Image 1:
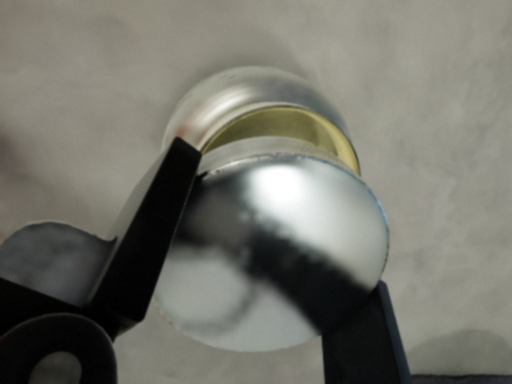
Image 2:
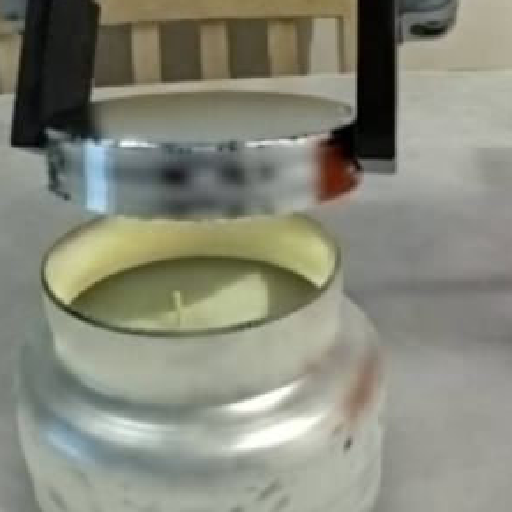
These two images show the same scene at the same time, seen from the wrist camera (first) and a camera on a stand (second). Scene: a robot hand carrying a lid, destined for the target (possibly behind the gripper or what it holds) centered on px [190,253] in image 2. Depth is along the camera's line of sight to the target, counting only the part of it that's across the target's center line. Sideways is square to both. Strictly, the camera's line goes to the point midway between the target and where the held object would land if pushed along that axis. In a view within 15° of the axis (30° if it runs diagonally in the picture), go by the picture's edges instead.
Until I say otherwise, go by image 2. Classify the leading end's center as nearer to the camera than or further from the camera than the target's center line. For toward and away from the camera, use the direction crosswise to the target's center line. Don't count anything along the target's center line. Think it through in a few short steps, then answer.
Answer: Image 2: leading end at [204, 174], target at [190, 253]
Image 1: leading end at [264, 241], target at [277, 198]
Let g be the gap along the axis, d the offset away from image 2's camera, and s the offset to the right in image 2
s ≈ 3.9 mm
In image 2 it looks 15.8 mm out along the axis: 0.9 g + 0.44 d - 0.01 s = 15.8
In image 1 it looks -10.3 mm across the axis (right is positive): -0.8 d - 0.6 s = -10.3
Solving: g = 12.7 mm, d = 10.0 mm
So: Further

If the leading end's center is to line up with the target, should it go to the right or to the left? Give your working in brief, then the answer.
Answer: Leading end at [204, 174], target at [190, 253]
Gap along the axis ≈ 12.8 mm
Pushed straight on, it lands at [207, 231]
Its miss has a component of 19.0 px to the right
Scale that way ≈ 4.95 px/mm
Offset = 19.0 / 4.95 = 3.8 mm
So: Left

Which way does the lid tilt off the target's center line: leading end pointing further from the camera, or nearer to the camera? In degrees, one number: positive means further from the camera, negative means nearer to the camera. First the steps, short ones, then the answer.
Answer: If it were straight, the lid would be seen about 70° from end-on
It's seen about 76° from end-on
Its tail end leans 76 - 70 = 6° further from the camera, so its leading end points nearer to the camera
So: -6

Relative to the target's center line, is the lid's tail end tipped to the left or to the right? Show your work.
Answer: Leading end at [204, 174]
10 mm back along its center line: [203, 125]
If it were straight, that would be at [202, 126]
The difference has a component of 1.4 px to the right
At about 5.03 px/mm, that's 1.4 / 5.03 = 0.3 mm
Its tail end leans asin(0.3 / 10) = 2° that way, so its leading end points to the left
So: Right
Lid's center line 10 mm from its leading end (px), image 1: [270, 264]
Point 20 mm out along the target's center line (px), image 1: [297, 227]
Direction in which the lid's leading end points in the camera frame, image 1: [-0.14, -0.44, 0.89]
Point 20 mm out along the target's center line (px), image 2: [183, 156]
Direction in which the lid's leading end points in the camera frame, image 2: [0.02, 0.98, 0.21]
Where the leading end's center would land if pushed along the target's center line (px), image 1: [256, 221]

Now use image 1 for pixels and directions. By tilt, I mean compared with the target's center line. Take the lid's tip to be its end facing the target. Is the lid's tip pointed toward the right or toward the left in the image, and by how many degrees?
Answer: Toward the right, 5°

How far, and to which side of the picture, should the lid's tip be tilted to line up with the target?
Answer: 5° to the left

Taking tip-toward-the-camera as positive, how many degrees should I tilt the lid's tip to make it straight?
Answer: -2 degrees

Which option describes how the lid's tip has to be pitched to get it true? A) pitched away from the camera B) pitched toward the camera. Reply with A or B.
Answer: A
